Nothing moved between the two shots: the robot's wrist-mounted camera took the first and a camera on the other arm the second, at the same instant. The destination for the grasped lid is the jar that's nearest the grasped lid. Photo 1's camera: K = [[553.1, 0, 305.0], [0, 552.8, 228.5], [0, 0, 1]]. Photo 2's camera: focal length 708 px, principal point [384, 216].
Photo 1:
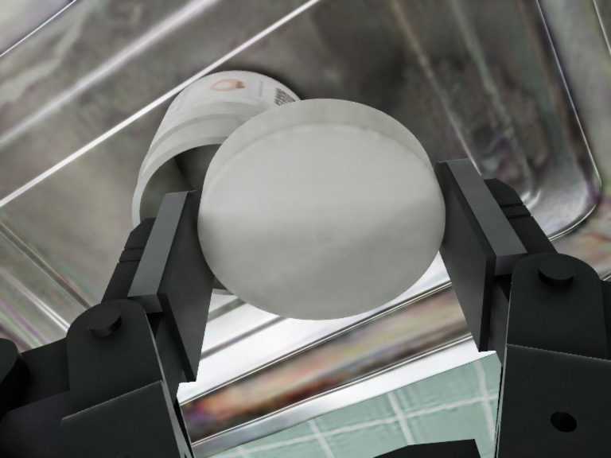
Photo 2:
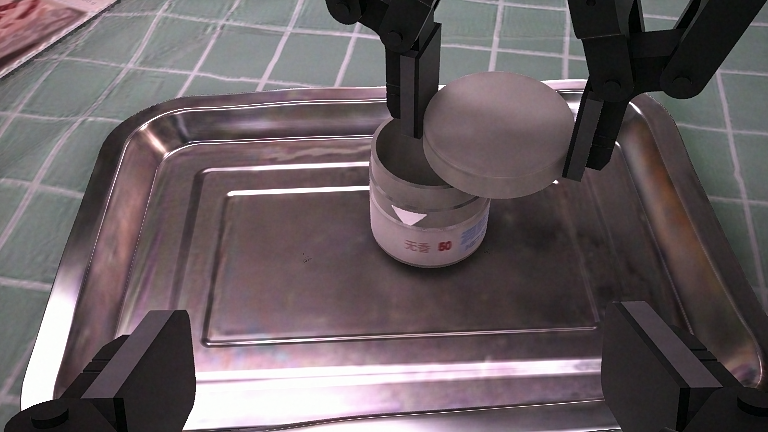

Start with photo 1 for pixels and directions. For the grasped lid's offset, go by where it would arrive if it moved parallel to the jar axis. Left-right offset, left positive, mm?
-21.5 mm
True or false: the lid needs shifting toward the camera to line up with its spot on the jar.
False
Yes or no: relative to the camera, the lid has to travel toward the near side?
No
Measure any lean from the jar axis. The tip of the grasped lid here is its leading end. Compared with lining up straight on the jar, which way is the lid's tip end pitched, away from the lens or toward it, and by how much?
Toward the lens, 4°
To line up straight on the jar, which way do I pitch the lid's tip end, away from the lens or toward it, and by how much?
Away from the lens, 4°
